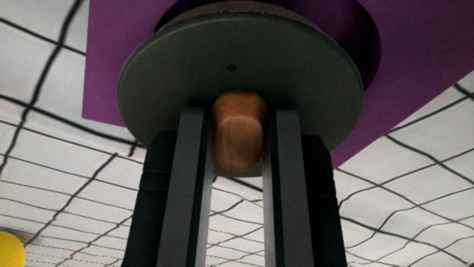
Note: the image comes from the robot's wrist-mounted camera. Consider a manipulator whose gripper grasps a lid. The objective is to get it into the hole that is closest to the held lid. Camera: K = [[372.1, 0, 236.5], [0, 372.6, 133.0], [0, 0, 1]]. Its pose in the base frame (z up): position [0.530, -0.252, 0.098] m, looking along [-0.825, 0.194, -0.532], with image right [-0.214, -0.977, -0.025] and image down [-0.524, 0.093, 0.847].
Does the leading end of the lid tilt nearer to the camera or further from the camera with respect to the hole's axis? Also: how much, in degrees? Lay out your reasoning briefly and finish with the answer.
If it were straight, the lid would be seen about 50° from end-on
It's seen about 46° from end-on
Its rear end leans 50 - 46 = 4° nearer to the camera, so its leading end points further from the camera
Answer: further, 4 degrees
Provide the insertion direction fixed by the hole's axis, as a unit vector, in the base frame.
[0.00, 0.00, -1.00]
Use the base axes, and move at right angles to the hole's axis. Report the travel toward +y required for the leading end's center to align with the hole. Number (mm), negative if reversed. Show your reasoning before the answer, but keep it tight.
Move to the right ≈ 6.1 mm, along [-0.19, -0.98, 0.00]
Move further from the camera ≈ -0.9 mm, along [-0.98, 0.19, 0.00]
y: 6.1 × -0.98 + -0.9 × 0.19 = -6.1 mm
Answer: -6.1
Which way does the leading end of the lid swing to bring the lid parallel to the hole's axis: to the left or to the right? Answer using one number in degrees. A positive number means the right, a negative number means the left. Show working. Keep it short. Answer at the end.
Leading end at (240, 84)
20 mm back along its center line: (239, 145)
If it were straight, that would be at (238, 149)
The difference has a component of 0.8 px to the right
At about 4.17 px/mm, that's 0.8 / 4.17 = 0.2 mm
Its rear end leans asin(0.2 / 20) = 1° that way, so its leading end points to the left
Answer: 1
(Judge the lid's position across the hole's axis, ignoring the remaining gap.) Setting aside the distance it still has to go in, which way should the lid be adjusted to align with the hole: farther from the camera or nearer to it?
Nearer
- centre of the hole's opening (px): (262, 73)
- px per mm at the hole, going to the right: 3.7
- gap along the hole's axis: 3.3 mm
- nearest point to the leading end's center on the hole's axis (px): (262, 82)
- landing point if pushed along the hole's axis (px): (240, 75)
